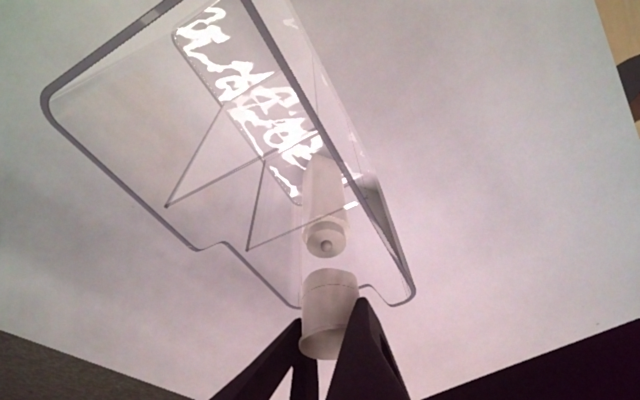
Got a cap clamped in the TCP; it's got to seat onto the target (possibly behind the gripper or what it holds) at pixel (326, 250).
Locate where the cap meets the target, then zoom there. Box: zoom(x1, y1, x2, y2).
zoom(240, 210, 400, 370)
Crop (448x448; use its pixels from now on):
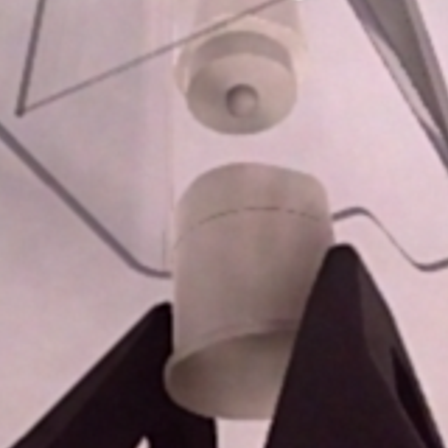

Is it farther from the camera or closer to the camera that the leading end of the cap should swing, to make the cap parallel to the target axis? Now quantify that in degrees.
5.9 degrees farther

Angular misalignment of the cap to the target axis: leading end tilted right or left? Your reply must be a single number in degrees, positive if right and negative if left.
-0.9

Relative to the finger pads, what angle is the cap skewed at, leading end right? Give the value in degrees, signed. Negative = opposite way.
0.2

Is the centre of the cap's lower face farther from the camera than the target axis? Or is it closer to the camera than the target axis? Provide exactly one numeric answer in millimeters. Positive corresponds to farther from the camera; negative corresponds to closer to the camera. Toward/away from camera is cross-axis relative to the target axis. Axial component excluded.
2.8

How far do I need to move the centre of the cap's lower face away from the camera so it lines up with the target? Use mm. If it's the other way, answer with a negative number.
-2.8

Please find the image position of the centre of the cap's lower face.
(249, 208)

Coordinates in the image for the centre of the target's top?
(243, 112)

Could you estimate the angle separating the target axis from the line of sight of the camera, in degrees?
45.3

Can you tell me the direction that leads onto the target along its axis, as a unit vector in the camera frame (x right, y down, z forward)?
[-0.04, -0.59, 0.80]

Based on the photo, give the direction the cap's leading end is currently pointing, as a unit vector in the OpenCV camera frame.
[-0.06, -0.67, 0.74]

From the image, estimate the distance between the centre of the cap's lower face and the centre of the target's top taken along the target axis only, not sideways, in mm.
17.8

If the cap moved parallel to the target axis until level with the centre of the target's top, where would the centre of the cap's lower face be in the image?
(243, 124)

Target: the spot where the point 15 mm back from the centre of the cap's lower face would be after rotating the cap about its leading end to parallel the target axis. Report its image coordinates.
(256, 294)

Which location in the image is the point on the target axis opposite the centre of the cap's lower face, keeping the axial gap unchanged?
(249, 196)
